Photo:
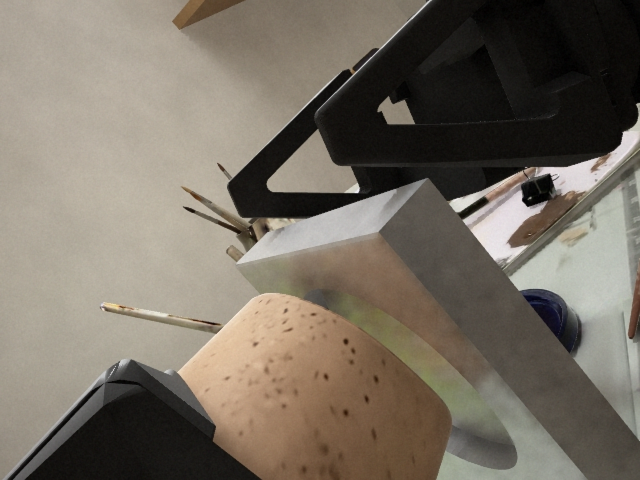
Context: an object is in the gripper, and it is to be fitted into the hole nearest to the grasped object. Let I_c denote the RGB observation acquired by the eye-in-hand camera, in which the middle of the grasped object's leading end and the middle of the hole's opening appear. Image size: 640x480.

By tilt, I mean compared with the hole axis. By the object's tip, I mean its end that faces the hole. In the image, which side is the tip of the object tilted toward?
Left
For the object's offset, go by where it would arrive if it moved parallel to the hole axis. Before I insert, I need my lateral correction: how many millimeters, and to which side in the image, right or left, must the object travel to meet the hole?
16.9 mm, right
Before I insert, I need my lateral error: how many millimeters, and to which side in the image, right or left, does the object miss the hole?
16.9 mm, left
